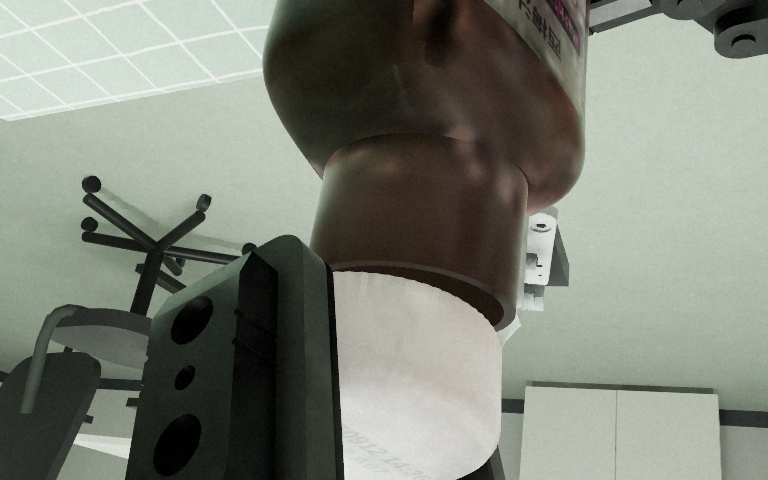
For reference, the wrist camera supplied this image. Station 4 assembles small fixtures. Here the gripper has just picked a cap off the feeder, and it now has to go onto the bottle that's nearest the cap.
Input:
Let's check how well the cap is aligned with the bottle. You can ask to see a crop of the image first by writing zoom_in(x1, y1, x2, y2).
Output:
zoom_in(190, 30, 640, 480)
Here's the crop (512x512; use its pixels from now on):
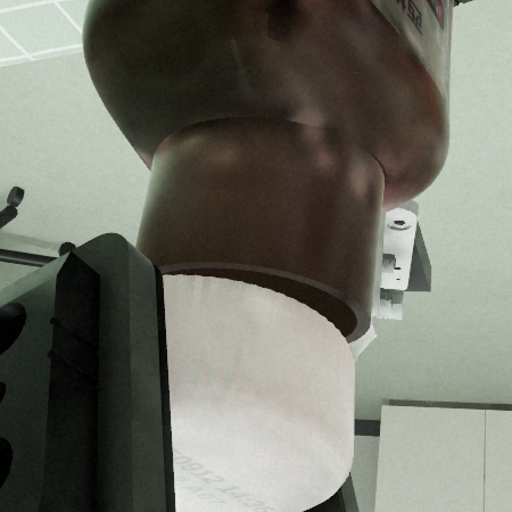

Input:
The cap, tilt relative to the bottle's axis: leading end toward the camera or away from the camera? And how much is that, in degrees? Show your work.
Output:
If it were straight, the cap would be seen about 74° from end-on
It's seen about 61° from end-on
Its tail end leans 74 - 61 = 13° toward the camera, so its leading end points away from the camera
Answer: Away, 13 degrees

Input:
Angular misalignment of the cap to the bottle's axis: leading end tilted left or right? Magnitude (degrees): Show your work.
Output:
Leading end at (202, 359)
10 mm back along its center line: (194, 426)
If it were straight, that would be at (190, 431)
The difference has a component of 3.5 px right
At about 7.57 px/mm, that's 3.5 / 7.57 = 0.5 mm
Its tail end leans asin(0.5 / 10) = 3° that way, so its leading end points left
Answer: Left, 3 degrees

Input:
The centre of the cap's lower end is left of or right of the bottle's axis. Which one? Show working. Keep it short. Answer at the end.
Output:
Leading end at (202, 359), bottle at (246, 313)
Gap along the axis ≈ 7.5 mm
Pushed straight on, it lands at (210, 309)
Its miss has a component of 36.3 px left
Scale that way ≈ 7.07 px/mm
Offset = 36.3 / 7.07 = 5.1 mm
Answer: Left

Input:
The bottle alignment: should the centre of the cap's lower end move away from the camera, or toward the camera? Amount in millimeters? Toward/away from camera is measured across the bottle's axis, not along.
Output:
Toward, 0.7 mm
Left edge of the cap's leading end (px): (52, 342)
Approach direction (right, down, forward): [0.15, -0.90, 0.41]
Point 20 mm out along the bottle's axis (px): (226, 455)
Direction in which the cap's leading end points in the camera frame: [0.09, -0.79, 0.60]
